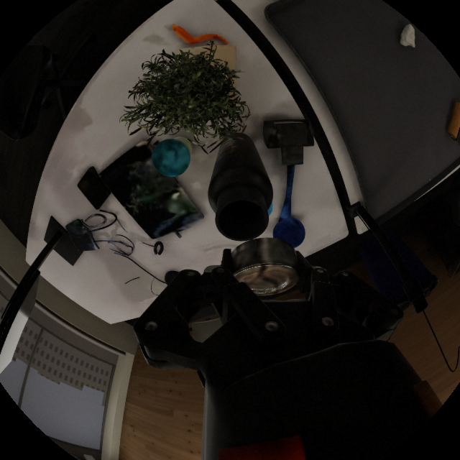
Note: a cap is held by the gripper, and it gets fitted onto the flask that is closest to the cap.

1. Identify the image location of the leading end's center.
[263, 258]

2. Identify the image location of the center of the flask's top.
[242, 221]

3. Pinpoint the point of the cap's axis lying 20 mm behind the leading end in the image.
[264, 279]

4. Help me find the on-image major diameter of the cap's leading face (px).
66 px

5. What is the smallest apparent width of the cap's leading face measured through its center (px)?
37 px

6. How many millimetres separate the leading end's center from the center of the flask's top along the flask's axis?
27.6 mm

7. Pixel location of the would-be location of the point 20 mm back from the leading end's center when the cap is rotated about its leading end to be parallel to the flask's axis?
[265, 276]

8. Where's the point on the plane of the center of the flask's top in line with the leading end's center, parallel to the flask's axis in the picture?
[259, 236]

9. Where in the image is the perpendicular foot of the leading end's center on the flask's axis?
[243, 242]

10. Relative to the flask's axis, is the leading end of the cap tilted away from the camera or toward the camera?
Toward

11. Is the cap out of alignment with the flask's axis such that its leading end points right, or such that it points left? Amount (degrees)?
Right, 2.1°

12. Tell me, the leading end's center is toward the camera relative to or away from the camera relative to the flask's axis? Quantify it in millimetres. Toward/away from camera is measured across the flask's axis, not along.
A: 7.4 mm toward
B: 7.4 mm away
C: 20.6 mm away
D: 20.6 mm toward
C

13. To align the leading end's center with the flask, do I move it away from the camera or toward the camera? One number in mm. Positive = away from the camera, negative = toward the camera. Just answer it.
-20.6
